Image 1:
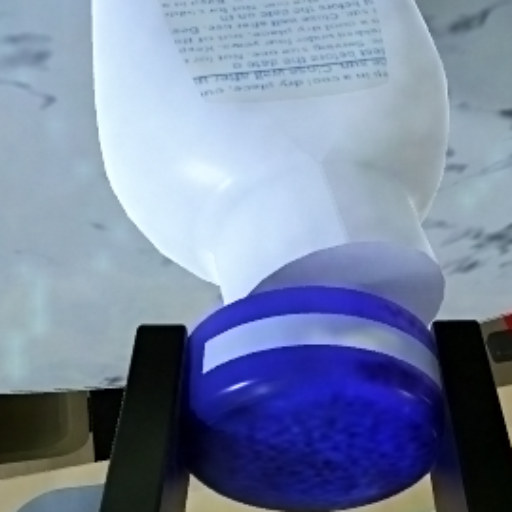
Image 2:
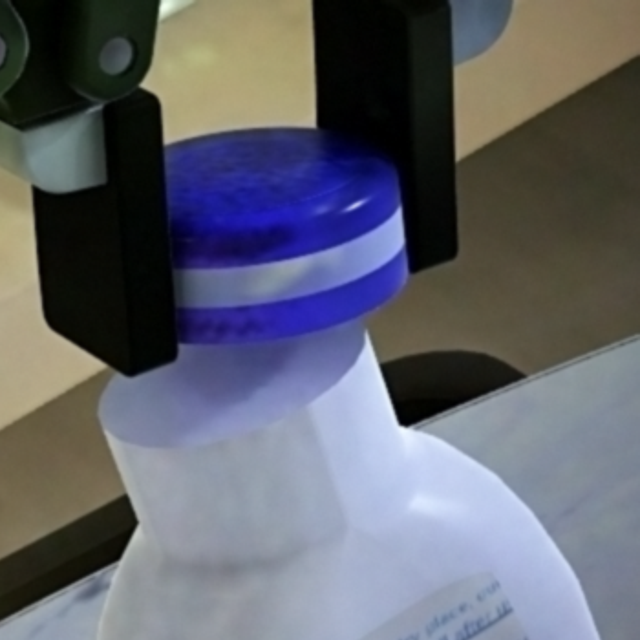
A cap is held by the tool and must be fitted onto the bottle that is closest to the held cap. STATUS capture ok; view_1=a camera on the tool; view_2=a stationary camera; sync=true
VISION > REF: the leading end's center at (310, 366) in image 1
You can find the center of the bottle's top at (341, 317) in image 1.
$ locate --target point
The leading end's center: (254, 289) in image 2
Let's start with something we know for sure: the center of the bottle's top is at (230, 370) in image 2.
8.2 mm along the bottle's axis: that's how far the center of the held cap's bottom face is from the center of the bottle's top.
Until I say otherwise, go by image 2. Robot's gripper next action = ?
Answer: Swing the cap's rear end 12° left and 5° closer to the camera, pivoting on its leading end. Shift the cap 6.4 mm left and 3.1 mm closer to the camera. Then guide it straight on.
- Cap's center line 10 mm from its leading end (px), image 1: (311, 422)
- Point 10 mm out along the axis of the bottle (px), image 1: (357, 367)
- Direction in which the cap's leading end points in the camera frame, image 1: [-0.04, -0.74, 0.67]
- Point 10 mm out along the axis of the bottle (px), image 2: (206, 304)
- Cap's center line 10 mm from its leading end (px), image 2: (245, 216)
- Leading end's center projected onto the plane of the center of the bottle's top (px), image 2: (273, 343)
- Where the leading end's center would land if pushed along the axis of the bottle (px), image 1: (299, 325)
